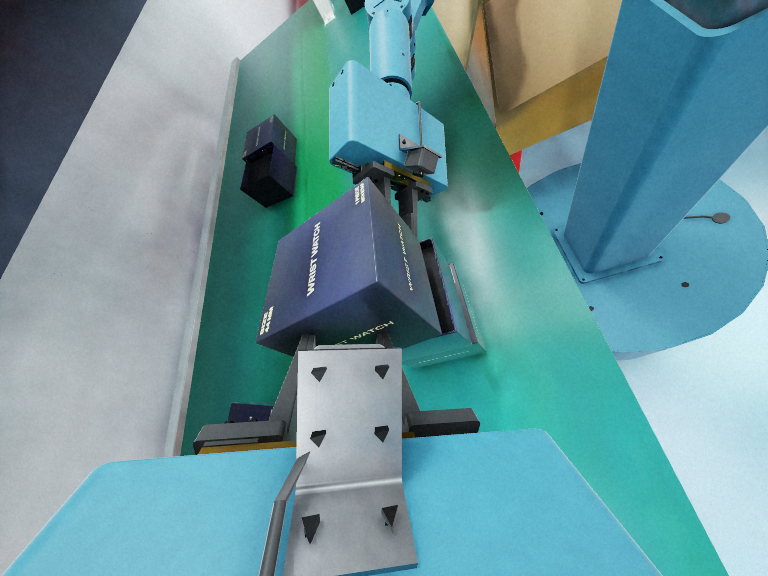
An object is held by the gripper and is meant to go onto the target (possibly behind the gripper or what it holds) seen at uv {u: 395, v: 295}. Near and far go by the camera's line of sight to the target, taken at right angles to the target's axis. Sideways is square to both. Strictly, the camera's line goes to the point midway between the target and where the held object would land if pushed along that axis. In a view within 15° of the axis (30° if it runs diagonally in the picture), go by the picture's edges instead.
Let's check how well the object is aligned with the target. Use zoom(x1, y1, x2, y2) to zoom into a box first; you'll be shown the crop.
zoom(240, 170, 540, 470)
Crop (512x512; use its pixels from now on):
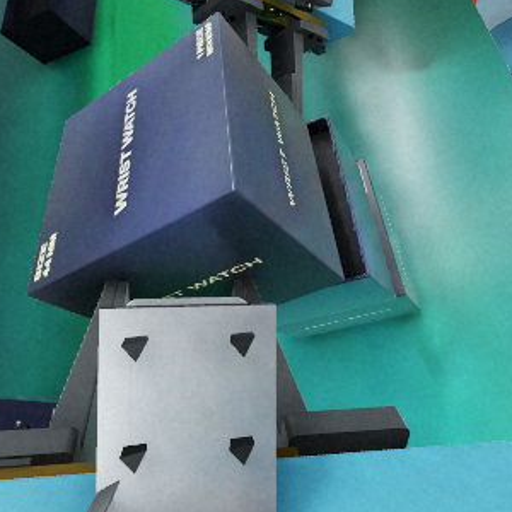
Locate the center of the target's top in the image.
(265, 214)
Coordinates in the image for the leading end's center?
(238, 227)
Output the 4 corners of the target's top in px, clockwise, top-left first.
(185, 168), (328, 112), (371, 277), (200, 319)
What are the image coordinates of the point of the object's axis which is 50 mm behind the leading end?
(168, 175)
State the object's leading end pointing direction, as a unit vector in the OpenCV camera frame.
[0.56, 0.46, 0.68]
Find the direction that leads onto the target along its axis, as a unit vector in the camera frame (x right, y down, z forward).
[0.44, 0.32, 0.84]
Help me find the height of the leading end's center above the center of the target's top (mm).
15 mm
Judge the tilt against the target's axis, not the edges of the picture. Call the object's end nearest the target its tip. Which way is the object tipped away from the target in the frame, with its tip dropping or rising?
dropping
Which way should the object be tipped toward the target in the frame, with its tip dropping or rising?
rising
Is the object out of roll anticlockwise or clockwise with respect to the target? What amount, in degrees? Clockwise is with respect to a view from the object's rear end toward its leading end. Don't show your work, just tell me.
Anticlockwise, 4 degrees
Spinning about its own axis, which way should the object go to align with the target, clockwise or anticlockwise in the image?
It should go clockwise.
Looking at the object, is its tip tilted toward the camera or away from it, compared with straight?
toward
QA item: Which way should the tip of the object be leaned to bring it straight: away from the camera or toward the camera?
The tip should be leaned 14° away from the camera.
